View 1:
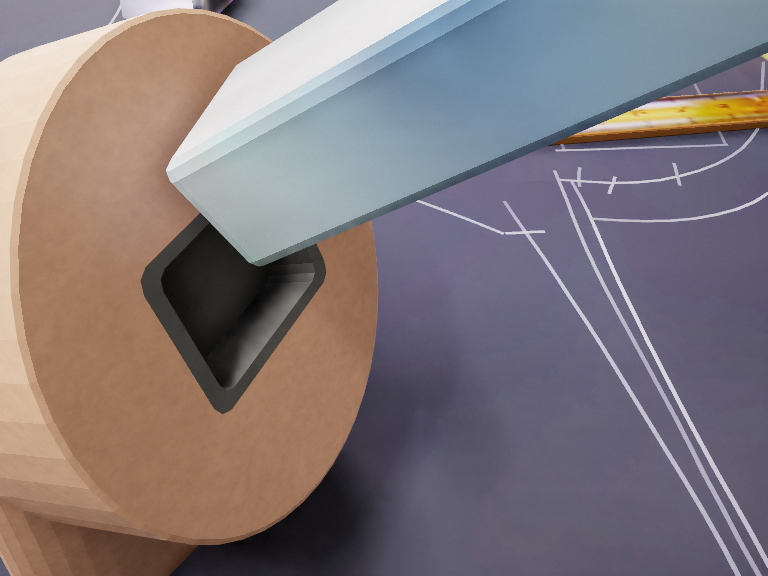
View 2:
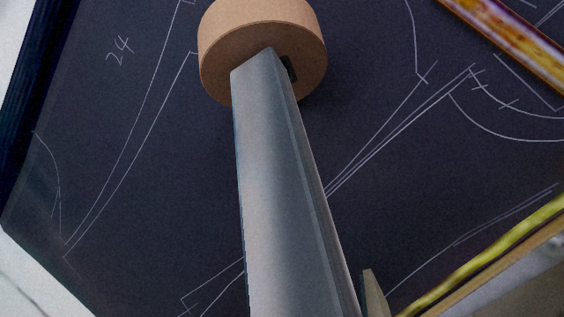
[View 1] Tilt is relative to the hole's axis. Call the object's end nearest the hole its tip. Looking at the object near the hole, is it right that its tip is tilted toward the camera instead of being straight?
No

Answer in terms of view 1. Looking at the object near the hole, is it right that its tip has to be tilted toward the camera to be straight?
Yes

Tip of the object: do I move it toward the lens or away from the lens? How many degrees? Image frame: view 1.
Toward the lens, 2°

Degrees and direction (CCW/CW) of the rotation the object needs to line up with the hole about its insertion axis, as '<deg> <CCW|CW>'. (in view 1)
8 CW

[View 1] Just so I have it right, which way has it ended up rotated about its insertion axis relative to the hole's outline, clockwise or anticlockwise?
Anticlockwise

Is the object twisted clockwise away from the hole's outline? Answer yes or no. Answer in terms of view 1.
No

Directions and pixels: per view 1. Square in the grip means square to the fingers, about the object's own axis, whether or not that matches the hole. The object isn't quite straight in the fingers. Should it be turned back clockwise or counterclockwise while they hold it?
It should be turned back counterclockwise, 2 degrees.

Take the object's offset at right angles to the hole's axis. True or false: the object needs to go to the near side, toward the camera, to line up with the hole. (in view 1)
False

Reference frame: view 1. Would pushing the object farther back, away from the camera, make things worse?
No

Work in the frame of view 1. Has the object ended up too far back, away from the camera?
No

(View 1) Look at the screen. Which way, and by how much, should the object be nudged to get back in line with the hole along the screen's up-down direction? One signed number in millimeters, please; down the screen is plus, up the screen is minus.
+24.3 mm

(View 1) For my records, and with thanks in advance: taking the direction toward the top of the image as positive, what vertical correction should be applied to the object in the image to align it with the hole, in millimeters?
-24.3 mm

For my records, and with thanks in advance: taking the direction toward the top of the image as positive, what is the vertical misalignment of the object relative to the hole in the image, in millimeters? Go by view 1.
+24.3 mm

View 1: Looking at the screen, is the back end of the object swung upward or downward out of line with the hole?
upward
